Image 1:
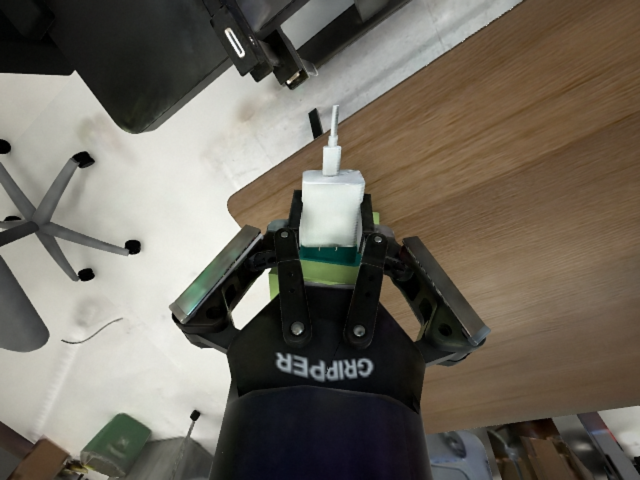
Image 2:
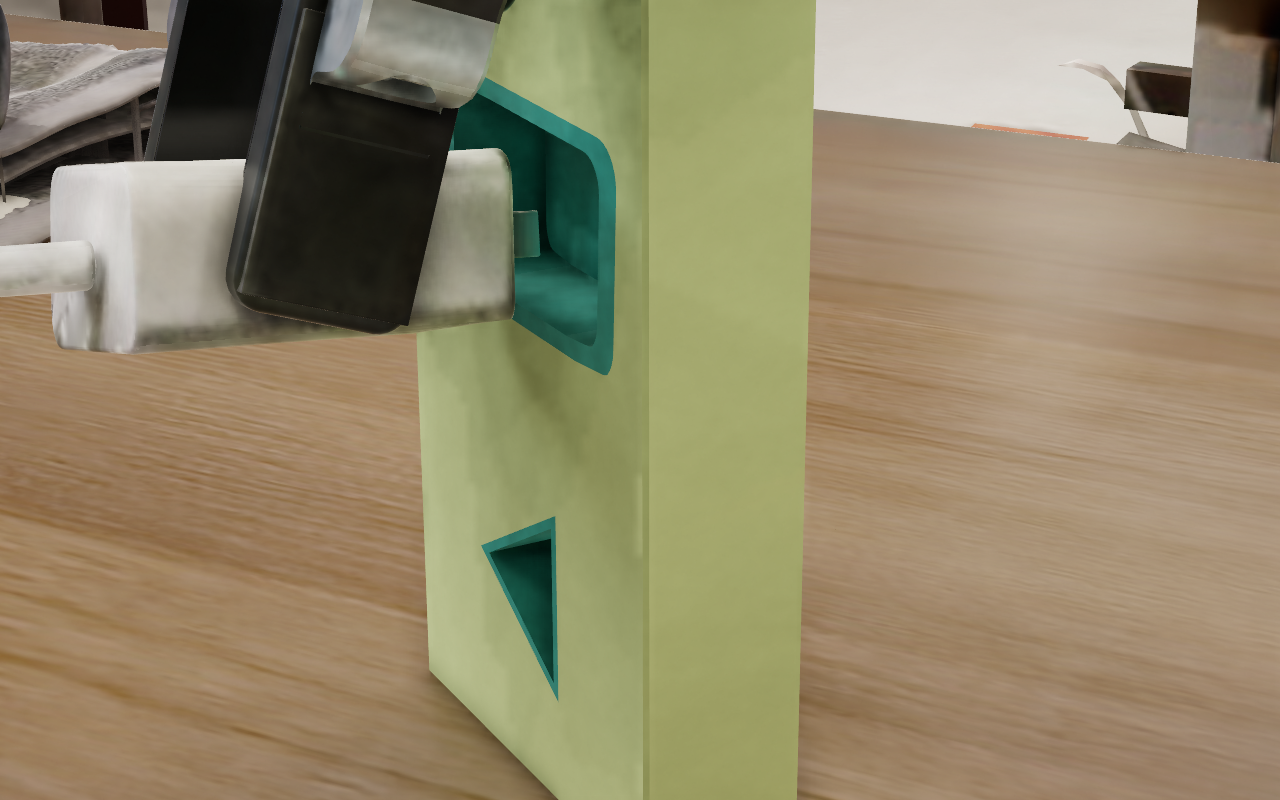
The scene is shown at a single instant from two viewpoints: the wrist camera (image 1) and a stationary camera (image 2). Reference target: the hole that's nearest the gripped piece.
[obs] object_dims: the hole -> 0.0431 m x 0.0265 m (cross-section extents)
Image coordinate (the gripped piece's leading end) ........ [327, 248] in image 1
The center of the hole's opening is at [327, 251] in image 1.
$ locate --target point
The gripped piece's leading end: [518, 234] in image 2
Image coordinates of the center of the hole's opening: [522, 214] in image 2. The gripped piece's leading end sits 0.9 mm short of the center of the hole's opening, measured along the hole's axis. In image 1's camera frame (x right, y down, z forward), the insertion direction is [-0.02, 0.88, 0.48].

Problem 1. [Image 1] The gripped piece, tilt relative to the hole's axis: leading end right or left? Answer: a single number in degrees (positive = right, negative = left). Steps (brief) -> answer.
Leading end at [327, 248]
50 mm back along its center line: [331, 185]
If it were straight, that would be at [329, 183]
The difference has a component of 1.9 px right
At about 1.53 px/mm, that's 1.9 / 1.53 = 1.2 mm
Its back end leans asin(1.2 / 50) = 1° that way, so its leading end points left
So: -1

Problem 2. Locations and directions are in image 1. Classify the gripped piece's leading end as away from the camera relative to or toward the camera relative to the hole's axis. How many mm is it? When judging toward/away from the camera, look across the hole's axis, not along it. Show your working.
Image 1: leading end at [327, 248], hole at [327, 251]
Image 2: leading end at [518, 234], hole at [522, 214]
Let g be the gap along the axis, d the offset away from image 1's camera, and s the offset to the right in image 1
s ≈ 0.0 mm
In image 1 it looks 2.0 mm out along the axis: 0.86 g + 0.51 d = 2.0
In image 2 it looks 2.5 mm across the axis (down is positive): 0.98 d - 0.18 s = 2.5
Solving: g = 0.8 mm, d = 2.6 mm
So: away, 2.6 mm

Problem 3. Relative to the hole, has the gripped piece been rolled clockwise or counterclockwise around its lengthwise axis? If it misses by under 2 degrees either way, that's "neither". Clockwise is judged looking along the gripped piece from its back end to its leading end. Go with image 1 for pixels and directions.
counterclockwise

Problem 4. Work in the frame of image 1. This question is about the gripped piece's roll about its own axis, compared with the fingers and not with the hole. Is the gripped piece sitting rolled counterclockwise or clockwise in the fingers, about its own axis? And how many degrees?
counterclockwise, 8 degrees

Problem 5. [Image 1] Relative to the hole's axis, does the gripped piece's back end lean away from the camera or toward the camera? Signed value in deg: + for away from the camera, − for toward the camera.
-5

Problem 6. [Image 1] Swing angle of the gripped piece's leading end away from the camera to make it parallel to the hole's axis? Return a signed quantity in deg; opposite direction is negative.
-5
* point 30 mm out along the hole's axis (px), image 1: [328, 213]
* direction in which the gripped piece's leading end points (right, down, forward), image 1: [-0.04, 0.83, 0.56]
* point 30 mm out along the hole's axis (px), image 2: [306, 247]
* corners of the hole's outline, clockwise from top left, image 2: [451, 79], [597, 152], [599, 357], [457, 265]
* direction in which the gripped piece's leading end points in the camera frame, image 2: [0.89, -0.08, 0.44]
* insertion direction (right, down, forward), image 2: [0.88, -0.17, 0.45]
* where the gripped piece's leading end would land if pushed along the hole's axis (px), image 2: [524, 233]
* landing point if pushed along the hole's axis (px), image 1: [327, 249]
